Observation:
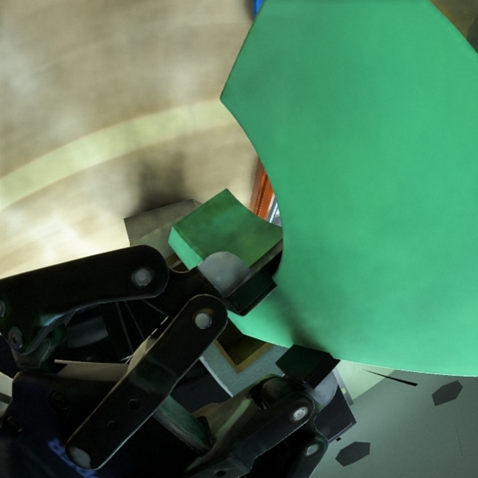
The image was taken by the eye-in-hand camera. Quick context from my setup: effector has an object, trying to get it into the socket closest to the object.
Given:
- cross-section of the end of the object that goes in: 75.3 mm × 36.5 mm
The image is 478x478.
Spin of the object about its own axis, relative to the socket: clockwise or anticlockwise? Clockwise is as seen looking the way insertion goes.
Anticlockwise
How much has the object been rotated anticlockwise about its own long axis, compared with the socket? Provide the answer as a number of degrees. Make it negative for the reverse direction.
+6
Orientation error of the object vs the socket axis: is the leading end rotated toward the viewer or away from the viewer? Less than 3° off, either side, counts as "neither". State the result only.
neither
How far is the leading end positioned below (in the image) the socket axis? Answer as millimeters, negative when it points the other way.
-19.2
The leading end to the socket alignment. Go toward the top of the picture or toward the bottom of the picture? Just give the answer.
Down
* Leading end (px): x=226, y=271
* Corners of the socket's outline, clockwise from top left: x=167, y=266, x=218, y=236, x=279, y=330, x=236, y=366
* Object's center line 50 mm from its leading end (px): x=258, y=258
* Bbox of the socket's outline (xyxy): [167, 236, 279, 366]
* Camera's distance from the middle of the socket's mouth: 15.9 cm
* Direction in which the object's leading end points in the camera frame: [-0.34, 0.24, 0.91]
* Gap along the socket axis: 4.3 mm
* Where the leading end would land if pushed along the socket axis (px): x=224, y=272
